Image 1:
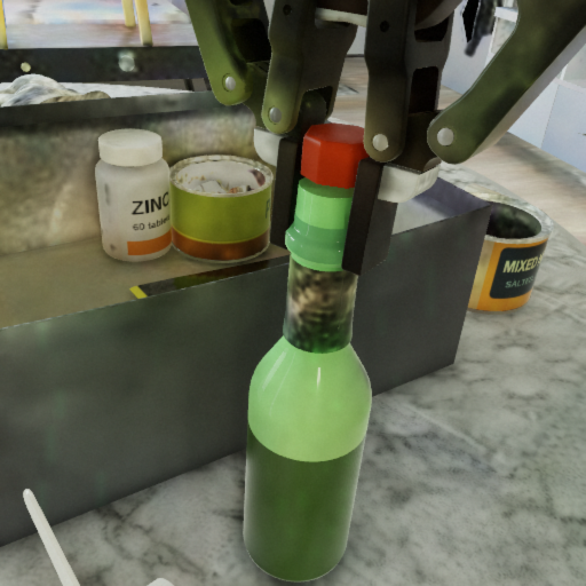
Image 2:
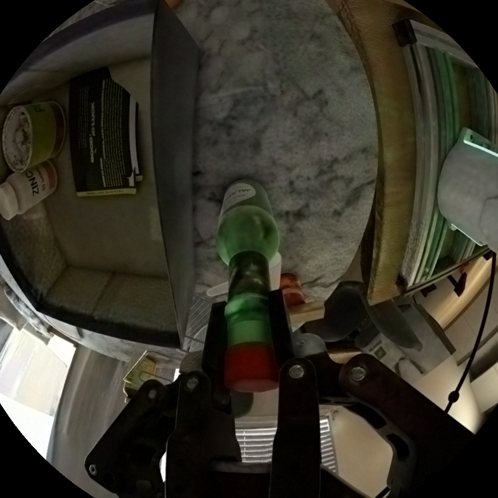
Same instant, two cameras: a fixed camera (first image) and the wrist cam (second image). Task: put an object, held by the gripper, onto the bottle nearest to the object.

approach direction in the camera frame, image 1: [-0.07, 0.84, 0.53]
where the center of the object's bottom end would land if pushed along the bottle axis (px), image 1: (336, 183)
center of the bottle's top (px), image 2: (252, 352)

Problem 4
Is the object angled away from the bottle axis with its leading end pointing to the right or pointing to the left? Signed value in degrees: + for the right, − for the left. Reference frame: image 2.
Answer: 1
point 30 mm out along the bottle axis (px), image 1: (342, 90)
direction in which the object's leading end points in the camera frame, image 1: [-0.07, 0.85, 0.51]
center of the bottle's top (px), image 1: (332, 184)
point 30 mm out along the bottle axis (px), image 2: (255, 418)
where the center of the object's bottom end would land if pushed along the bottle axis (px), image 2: (252, 351)
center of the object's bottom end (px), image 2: (252, 357)

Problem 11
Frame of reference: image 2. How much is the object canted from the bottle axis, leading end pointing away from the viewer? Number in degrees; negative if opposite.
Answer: 1
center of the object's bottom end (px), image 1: (337, 174)
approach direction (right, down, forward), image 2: [-0.03, -0.58, 0.81]
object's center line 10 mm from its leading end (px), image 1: (340, 143)
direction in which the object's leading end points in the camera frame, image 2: [-0.02, -0.57, 0.82]
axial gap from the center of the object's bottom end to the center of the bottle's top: 3.2 mm
